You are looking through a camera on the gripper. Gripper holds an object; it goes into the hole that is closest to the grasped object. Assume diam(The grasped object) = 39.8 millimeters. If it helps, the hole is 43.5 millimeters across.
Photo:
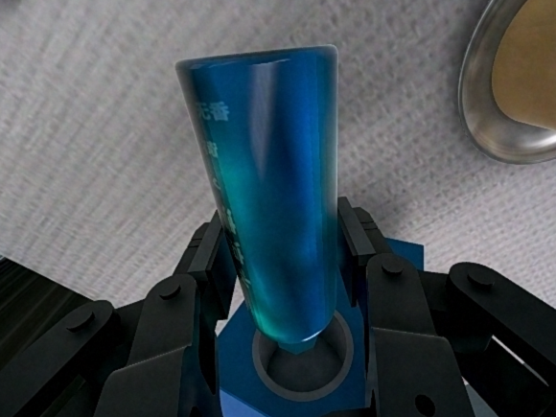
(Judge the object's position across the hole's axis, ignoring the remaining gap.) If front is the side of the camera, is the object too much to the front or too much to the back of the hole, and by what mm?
Too much to the back, 4.3 mm.
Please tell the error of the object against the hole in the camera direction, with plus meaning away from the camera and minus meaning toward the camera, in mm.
+4.3 mm
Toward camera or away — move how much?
4.3 mm toward the camera.
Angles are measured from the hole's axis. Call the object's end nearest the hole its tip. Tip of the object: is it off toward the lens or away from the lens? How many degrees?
Away from the lens, 2.4°
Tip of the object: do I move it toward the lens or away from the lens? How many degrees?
Toward the lens, 2.4°
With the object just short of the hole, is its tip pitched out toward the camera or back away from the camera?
Back away from the camera
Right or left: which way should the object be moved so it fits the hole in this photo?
right
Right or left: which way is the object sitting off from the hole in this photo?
left
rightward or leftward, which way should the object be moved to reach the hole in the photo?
rightward
